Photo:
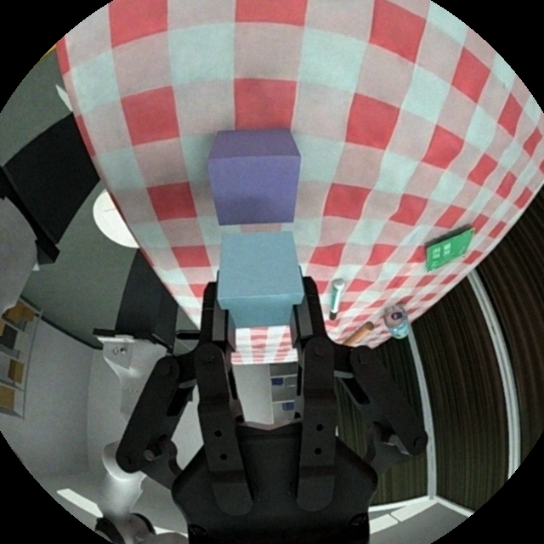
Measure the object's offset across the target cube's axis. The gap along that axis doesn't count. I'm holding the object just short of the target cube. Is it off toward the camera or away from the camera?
It's off away from the camera.
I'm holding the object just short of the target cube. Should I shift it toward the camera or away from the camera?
I should shift it toward the camera.
